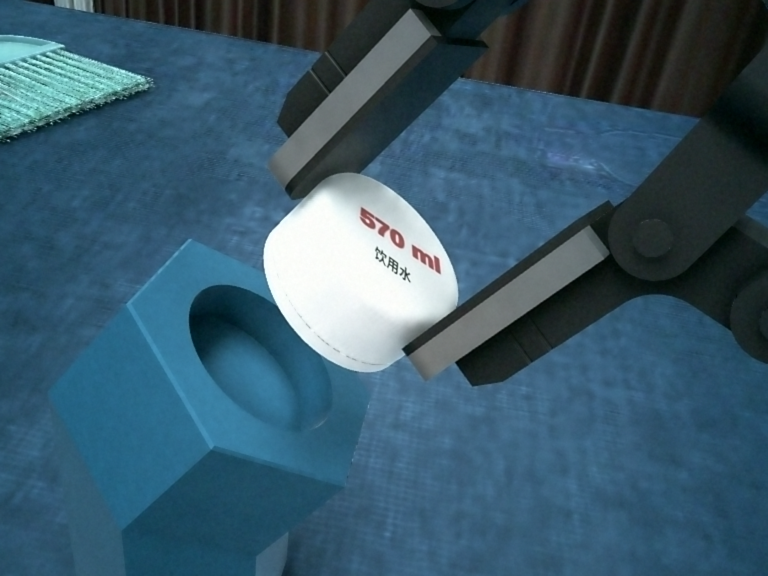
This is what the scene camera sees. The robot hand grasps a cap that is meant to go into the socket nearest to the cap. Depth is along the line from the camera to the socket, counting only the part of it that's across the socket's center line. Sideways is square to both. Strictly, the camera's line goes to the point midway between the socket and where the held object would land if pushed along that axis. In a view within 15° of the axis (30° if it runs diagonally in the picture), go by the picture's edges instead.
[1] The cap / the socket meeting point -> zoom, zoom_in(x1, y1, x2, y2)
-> zoom_in(100, 150, 490, 540)
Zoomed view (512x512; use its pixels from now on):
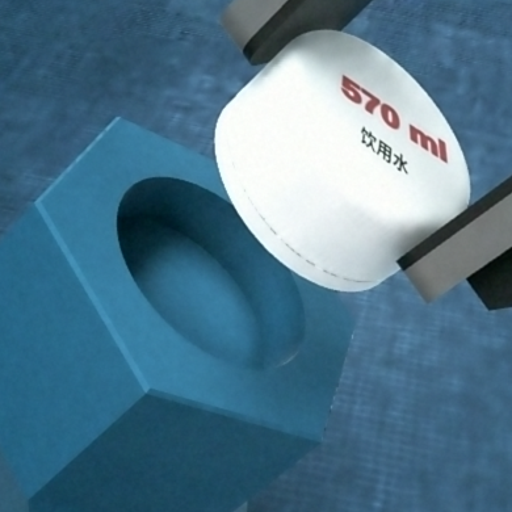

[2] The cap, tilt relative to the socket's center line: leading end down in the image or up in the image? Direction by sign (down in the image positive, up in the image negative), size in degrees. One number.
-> -3

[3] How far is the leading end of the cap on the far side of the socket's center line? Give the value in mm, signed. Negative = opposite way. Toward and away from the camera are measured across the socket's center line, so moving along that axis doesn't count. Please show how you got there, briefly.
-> Leading end at (307, 191), socket at (216, 269)
Gap along the axis ≈ 20.9 mm
Pushed straight in, it lands at (215, 277)
Its miss has a component of 6.6 px toward the camera
Scale that way ≈ 3.8 px/mm
Offset = 6.6 / 3.8 = 1.7 mm
=> -1.7

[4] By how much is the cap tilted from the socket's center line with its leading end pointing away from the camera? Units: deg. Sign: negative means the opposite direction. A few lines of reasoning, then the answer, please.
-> If it were straight, the cap would be seen about 63° from end-on
It's seen about 55° from end-on
Its rear end leans 63 - 55 = 8° toward the camera, so its leading end points away from the camera
=> 8

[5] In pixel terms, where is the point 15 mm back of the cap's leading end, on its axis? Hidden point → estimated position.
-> (378, 131)

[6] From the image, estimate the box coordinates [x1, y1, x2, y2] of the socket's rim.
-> [117, 176, 305, 369]

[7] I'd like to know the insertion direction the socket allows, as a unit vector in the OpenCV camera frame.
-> [-0.67, 0.61, 0.41]
